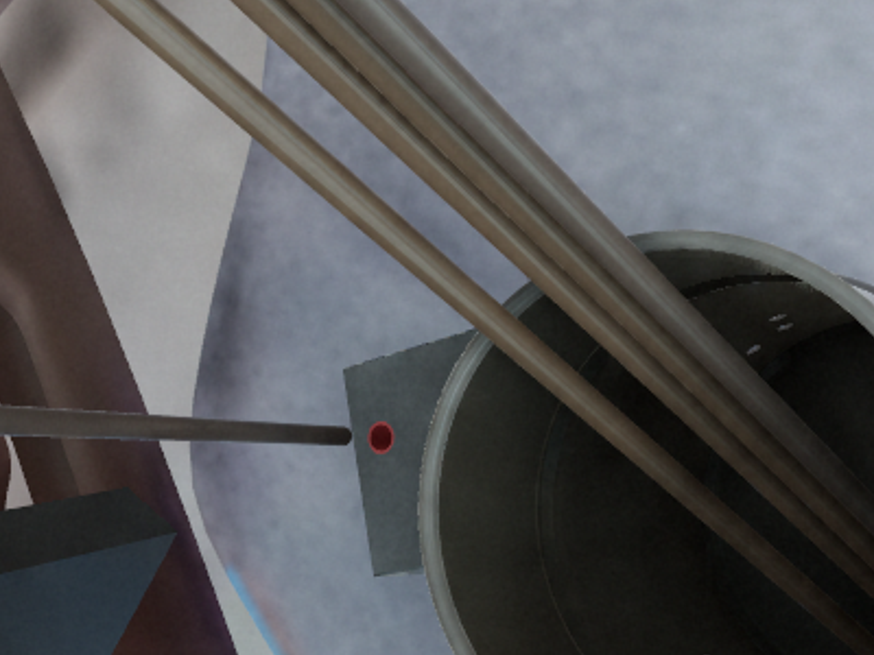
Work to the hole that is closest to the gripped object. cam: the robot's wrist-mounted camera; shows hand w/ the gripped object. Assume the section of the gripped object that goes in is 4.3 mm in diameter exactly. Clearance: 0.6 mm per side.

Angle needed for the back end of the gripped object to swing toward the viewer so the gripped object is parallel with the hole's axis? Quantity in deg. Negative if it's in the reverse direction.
0
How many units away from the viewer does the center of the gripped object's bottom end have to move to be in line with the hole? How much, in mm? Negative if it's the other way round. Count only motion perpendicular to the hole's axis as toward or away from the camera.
-2.7
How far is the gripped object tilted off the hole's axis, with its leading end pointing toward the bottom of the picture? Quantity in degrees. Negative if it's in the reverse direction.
0
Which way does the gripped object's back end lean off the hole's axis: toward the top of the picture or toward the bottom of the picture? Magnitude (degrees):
0 degrees
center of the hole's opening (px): (380, 437)
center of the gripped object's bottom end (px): (346, 436)
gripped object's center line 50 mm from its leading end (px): (171, 428)
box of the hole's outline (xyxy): [370, 424, 391, 451]
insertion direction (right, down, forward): [0.72, 0.08, 0.69]
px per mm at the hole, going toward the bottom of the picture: 4.9
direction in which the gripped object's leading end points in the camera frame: [0.72, 0.07, 0.70]
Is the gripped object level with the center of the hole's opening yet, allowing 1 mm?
no
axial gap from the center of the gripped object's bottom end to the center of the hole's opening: 7.9 mm
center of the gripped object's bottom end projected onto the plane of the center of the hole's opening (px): (370, 437)
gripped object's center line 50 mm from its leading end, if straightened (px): (170, 426)
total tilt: 0 degrees
